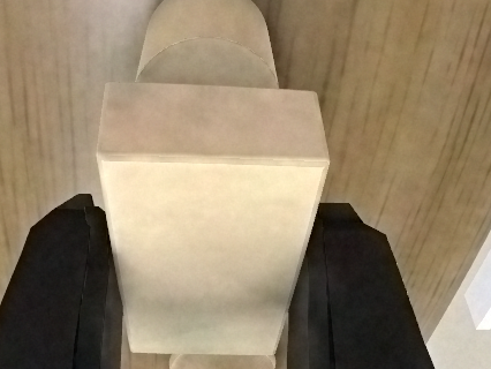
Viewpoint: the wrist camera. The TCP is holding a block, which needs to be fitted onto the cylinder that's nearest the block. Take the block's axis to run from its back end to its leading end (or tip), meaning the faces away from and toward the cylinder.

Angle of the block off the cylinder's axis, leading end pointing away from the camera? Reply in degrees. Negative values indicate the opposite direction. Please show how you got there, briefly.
If it were straight, the block would be seen about 42° from end-on
It's seen about 53° from end-on
Its back end leans 53 - 42 = 11° farther from the camera, so its leading end points closer to the camera
Answer: -11
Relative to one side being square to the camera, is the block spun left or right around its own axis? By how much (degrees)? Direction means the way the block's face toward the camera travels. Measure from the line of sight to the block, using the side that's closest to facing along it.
1° right
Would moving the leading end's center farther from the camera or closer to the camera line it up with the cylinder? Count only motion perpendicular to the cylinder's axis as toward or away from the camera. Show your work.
Leading end at (207, 213), cylinder at (206, 105)
Gap along the axis ≈ 20.1 mm
Pushed straight on, it lands at (207, 147)
Its miss has a component of 41.9 px farther from the camera
Scale that way ≈ 4.14 px/mm
Offset = 41.9 / 4.14 = 10.1 mm
Answer: Closer
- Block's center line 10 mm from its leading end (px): (207, 260)
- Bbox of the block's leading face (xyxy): [105, 81, 319, 297]
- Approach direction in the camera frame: [0.03, -0.66, 0.75]
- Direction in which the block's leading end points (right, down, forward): [0.03, -0.79, 0.62]
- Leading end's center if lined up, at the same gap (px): (205, 169)
